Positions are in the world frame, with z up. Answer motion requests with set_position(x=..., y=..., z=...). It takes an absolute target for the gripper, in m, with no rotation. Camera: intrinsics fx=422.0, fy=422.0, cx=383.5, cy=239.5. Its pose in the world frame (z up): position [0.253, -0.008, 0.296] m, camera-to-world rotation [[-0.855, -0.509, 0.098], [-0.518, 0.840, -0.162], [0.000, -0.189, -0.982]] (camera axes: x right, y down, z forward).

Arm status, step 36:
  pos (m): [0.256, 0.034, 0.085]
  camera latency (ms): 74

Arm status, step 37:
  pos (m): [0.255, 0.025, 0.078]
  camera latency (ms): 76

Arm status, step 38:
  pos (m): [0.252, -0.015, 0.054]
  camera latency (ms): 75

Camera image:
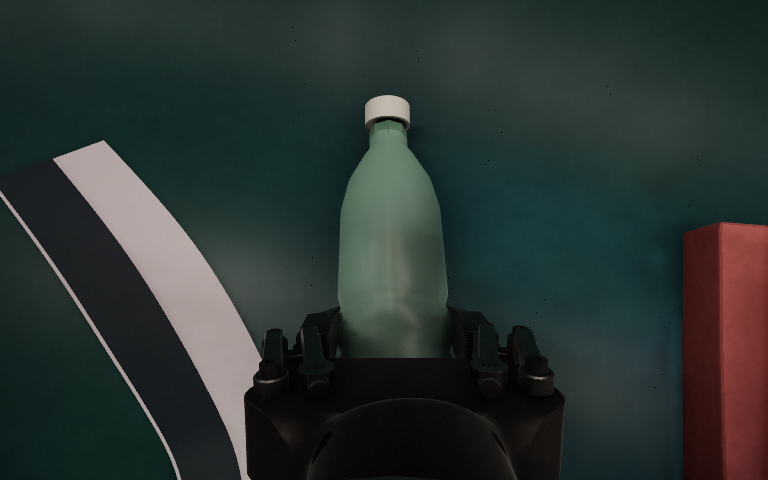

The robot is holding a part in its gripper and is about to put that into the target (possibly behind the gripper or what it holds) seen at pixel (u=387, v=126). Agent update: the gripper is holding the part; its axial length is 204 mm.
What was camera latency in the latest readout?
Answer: 75 ms

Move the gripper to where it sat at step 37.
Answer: set_position(x=0.255, y=0.025, z=0.078)
